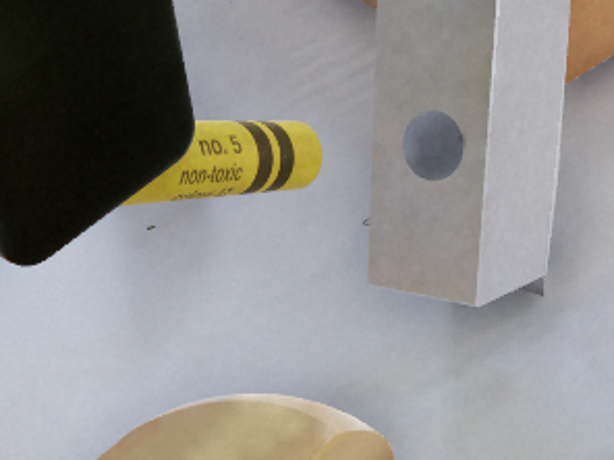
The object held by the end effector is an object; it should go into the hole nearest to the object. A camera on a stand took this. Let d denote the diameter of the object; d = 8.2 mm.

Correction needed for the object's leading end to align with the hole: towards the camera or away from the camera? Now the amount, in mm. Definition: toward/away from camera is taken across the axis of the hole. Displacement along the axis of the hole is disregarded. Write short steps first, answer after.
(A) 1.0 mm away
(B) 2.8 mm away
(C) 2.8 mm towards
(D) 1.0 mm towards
Leading end at (296, 155), hole at (432, 145)
Gap along the axis ≈ 34.5 mm
Pushed straight in, it lands at (436, 132)
Its miss has a component of 5.7 px towards the camera
Scale that way ≈ 5.84 px/mm
Offset = 5.7 / 5.84 = 1.0 mm
=> A

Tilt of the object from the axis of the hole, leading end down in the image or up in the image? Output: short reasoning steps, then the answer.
Leading end at (296, 155)
10 mm back along its center line: (245, 157)
If it were straight, that would be at (243, 163)
The difference has a component of 5.8 px up in the image
At about 8.94 px/mm, that's 5.8 / 8.94 = 0.6 mm
Its rear end leans asin(0.6 / 10) = 3° that way, so its leading end points down in the image
=> Down

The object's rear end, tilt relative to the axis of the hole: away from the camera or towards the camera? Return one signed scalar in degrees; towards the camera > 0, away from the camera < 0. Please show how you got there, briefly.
If it were straight, the object would be seen about 38° from end-on
It's seen about 36° from end-on
Its rear end leans 38 - 36 = 2° towards the camera, so its leading end points away from the camera
=> 2

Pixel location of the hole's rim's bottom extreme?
(437, 180)

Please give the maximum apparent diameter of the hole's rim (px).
71

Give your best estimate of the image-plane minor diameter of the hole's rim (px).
61

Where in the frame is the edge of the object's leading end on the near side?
(324, 150)

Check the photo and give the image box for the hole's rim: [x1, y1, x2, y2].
[402, 110, 463, 180]

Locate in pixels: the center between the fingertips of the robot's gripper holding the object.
(39, 168)

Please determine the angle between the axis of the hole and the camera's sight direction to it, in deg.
30

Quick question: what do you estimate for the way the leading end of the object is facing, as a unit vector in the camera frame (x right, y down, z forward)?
[0.57, -0.18, 0.80]
